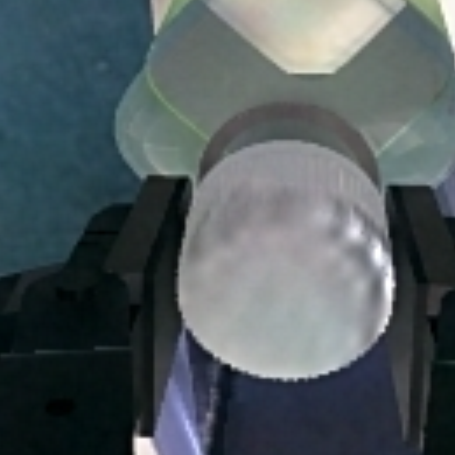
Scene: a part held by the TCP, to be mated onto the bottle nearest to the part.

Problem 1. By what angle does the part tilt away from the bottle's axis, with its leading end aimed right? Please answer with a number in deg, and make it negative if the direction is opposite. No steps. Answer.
-1
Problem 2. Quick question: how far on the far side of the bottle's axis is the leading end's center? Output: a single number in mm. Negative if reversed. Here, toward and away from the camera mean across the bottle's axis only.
-0.5
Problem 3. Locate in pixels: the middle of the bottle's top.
(288, 187)
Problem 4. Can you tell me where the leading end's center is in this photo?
(287, 226)
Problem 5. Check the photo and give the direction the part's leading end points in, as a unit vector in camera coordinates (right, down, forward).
[0.04, -0.36, 0.93]
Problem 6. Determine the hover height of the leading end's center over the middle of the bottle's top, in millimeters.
12.7 mm
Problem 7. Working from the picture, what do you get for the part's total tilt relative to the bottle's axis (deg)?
2 degrees
